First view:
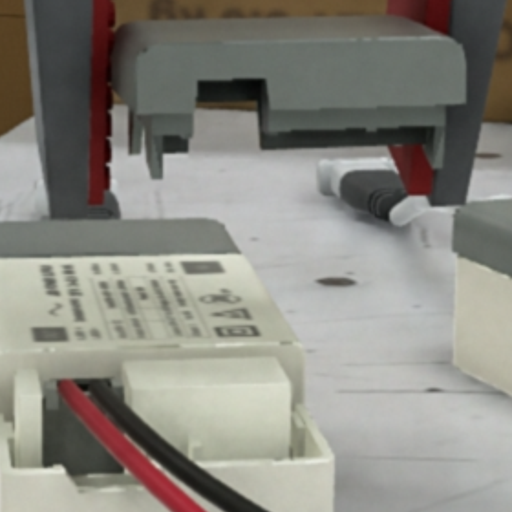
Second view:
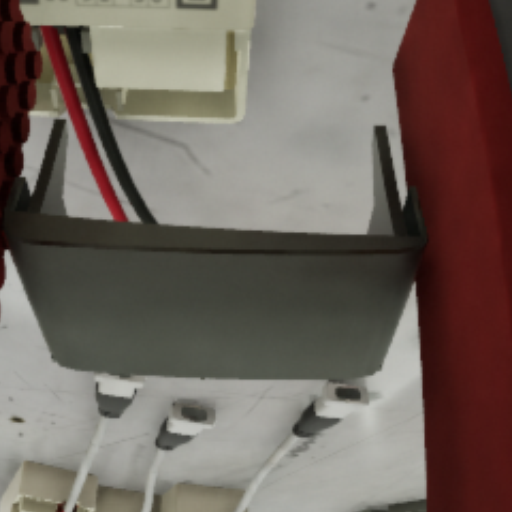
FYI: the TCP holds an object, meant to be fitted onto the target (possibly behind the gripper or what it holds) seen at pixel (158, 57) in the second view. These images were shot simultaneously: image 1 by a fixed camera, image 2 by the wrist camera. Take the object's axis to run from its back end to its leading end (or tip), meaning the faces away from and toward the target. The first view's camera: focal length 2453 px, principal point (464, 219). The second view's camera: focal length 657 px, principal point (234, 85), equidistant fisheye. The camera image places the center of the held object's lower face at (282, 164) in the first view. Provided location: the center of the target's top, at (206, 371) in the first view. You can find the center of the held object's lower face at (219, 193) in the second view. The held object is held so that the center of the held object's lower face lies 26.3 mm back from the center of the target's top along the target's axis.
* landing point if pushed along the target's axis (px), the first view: (280, 368)

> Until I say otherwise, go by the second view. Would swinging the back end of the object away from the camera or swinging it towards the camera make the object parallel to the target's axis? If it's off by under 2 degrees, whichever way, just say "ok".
ok
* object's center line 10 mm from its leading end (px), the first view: (282, 84)
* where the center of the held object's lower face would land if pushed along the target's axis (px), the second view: (222, 58)

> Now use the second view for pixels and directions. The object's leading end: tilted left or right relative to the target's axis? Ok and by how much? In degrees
1 degree right
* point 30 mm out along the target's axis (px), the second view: (135, 214)

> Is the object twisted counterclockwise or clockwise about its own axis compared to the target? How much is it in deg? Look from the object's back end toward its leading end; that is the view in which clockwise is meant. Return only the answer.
1 degree counterclockwise
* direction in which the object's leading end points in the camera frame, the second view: [0.02, -0.61, 0.79]

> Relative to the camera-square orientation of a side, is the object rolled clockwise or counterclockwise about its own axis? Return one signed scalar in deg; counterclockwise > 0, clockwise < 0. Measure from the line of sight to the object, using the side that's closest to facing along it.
2
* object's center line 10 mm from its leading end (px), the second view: (216, 261)
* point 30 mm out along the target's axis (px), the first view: (208, 136)

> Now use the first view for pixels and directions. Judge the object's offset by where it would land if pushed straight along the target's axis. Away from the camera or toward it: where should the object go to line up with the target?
Toward it

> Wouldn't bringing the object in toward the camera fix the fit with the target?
Yes
